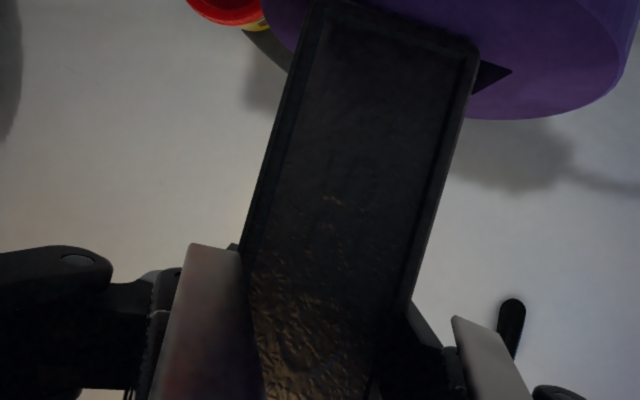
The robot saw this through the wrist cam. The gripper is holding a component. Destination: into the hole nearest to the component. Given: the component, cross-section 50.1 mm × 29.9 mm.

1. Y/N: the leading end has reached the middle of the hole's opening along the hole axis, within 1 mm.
Yes
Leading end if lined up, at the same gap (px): (419, 64)
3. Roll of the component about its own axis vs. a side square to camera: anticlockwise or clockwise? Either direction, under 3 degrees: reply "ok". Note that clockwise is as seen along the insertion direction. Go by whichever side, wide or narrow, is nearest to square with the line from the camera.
Clockwise
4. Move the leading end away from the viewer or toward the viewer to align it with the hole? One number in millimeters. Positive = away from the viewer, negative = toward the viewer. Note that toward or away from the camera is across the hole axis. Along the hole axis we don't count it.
+13.9
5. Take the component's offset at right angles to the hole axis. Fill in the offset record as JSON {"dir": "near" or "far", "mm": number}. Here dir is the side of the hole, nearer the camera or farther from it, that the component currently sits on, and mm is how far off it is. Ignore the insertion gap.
{"dir": "near", "mm": 13.9}
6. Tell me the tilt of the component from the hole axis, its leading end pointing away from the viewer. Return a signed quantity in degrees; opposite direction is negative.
0
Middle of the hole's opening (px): (420, 61)
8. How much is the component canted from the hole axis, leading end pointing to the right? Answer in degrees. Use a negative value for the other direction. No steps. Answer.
-1
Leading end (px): (388, 37)
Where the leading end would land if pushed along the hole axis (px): (389, 34)
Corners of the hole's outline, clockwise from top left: (355, 17), (515, 71), (469, 96), (343, 54)
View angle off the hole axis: 68 degrees
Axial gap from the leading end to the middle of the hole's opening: 0.8 mm
